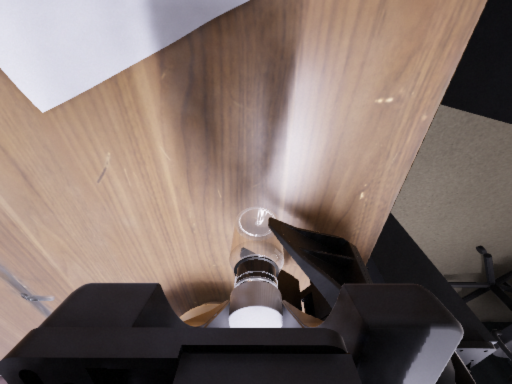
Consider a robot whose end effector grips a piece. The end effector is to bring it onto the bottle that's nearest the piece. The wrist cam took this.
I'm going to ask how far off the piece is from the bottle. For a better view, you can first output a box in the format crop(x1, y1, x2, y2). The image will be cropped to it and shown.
crop(180, 250, 280, 350)
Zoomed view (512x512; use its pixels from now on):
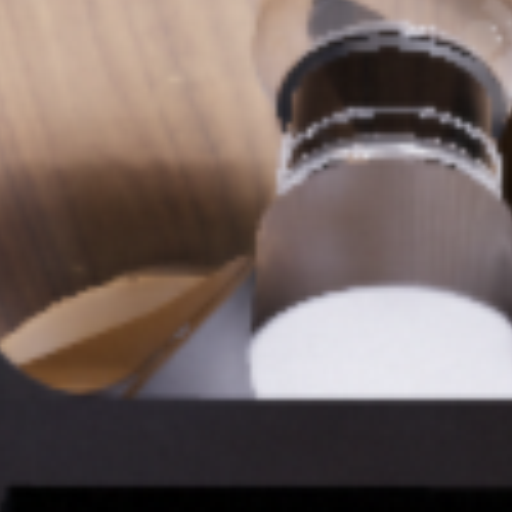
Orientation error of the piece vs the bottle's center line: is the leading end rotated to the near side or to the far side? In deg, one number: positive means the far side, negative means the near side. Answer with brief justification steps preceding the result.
If it were straight, the piece would be seen about 60° from end-on
It's seen about 57° from end-on
Its tail end leans 60 - 57 = 3° to the near side, so its leading end points to the far side
So: +3
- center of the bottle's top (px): (389, 214)
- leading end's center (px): (394, 241)
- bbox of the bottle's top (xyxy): [277, 145, 503, 275]
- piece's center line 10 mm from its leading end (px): (394, 311)
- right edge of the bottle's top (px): (504, 216)
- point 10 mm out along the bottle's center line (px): (388, 283)
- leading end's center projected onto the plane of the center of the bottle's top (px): (394, 215)
